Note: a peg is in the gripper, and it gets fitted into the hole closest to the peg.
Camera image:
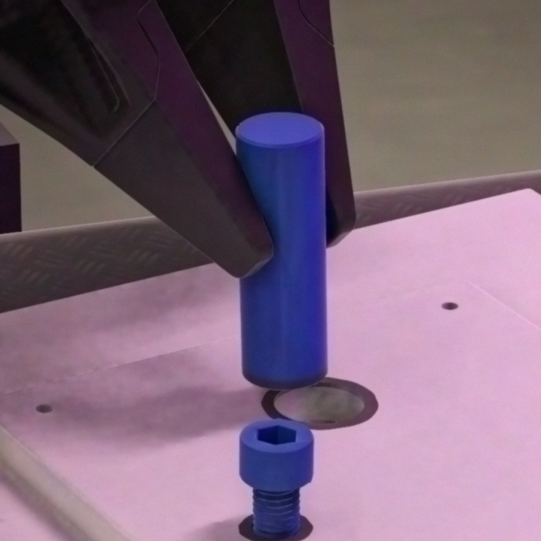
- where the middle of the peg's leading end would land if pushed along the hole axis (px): (284, 402)
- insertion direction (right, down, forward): [-0.03, 0.89, 0.45]

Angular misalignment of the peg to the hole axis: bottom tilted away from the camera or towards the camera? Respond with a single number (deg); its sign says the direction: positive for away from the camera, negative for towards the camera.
0
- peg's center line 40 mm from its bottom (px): (281, 176)
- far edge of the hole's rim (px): (319, 382)
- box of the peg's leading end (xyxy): [242, 353, 327, 391]
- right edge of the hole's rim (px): (364, 403)
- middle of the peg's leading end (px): (285, 372)
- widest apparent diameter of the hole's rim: 91 px
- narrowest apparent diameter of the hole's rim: 41 px

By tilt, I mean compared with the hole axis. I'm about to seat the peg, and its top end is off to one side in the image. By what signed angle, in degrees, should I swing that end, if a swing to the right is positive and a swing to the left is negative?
2°

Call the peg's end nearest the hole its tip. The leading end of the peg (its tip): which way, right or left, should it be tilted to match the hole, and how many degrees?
Left, 2°
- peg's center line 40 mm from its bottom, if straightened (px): (287, 176)
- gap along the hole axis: 6.2 mm
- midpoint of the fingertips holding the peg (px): (302, 253)
